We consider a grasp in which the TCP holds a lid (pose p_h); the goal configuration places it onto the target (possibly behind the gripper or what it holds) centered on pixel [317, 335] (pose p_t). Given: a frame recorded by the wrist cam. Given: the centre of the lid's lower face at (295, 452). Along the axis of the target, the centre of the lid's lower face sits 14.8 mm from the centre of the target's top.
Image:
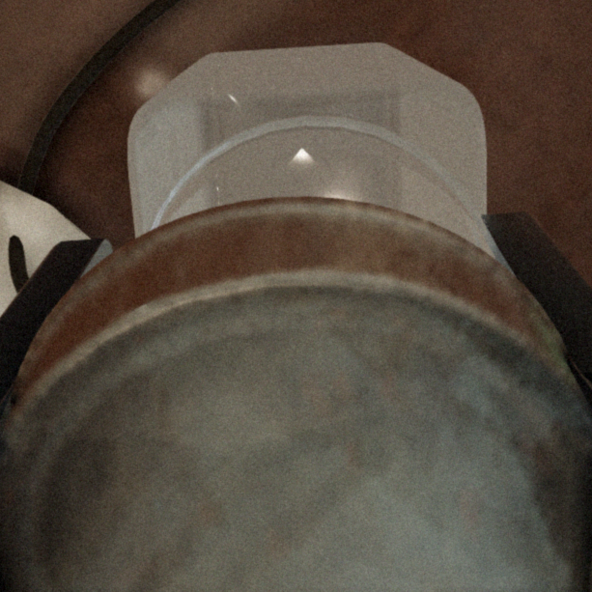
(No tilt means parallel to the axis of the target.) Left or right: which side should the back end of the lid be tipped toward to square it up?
Left
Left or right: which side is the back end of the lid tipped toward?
Right
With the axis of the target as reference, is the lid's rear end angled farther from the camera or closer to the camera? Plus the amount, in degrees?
11° farther
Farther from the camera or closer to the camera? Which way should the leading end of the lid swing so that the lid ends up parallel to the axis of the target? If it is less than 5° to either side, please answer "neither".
farther
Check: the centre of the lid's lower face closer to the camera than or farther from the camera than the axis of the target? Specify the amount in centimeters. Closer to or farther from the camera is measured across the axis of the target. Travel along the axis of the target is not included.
0.4 cm farther
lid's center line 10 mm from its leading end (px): (298, 547)
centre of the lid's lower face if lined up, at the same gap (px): (318, 406)
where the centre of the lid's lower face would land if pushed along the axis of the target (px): (297, 374)
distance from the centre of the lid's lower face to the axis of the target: 0.4 cm
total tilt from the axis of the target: 11°
